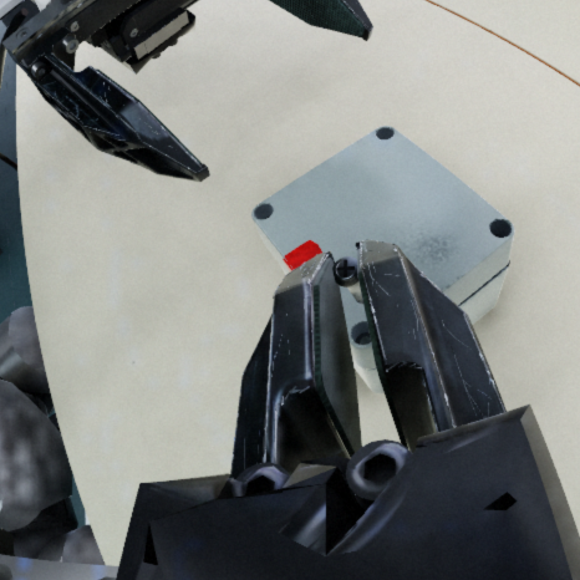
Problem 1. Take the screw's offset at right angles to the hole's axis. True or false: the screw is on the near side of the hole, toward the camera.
True
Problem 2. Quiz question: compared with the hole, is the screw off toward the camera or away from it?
Toward it
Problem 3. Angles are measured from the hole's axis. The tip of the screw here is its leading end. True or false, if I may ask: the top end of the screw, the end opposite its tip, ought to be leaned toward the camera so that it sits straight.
False
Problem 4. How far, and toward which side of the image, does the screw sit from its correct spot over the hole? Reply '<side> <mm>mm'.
right 2.9mm
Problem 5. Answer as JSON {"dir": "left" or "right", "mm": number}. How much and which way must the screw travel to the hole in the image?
{"dir": "left", "mm": 2.9}
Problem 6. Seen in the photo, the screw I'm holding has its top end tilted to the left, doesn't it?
Yes
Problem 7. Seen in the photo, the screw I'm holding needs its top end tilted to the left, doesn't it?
No
